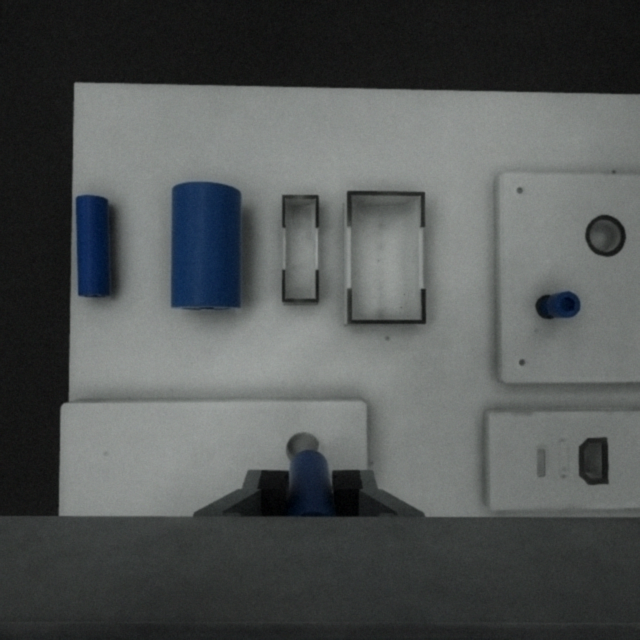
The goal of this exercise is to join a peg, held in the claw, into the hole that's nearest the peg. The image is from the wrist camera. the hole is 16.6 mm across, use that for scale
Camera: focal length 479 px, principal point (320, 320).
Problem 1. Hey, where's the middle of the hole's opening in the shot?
(303, 449)

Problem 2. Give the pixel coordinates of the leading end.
(308, 468)

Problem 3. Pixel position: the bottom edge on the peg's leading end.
(308, 487)

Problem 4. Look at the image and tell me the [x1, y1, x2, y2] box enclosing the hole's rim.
[286, 432, 320, 466]

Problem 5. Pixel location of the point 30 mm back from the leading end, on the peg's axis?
(310, 505)

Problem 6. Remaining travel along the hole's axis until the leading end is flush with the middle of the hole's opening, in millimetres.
Hard to tell when looking along the axis: roughly 23 to 49 mm. A side view would settle it.

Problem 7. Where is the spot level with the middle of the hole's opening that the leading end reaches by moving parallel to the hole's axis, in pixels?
(307, 445)

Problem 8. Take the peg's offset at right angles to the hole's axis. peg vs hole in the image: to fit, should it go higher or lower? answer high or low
low

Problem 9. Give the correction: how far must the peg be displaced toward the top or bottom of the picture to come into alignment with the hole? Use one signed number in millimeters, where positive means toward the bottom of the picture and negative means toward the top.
+2.1 mm

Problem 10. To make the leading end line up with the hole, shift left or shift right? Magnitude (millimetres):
left, 2.0 mm

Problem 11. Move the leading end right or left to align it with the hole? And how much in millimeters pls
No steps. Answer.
left, 2.0 mm

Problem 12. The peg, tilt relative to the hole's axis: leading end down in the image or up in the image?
up
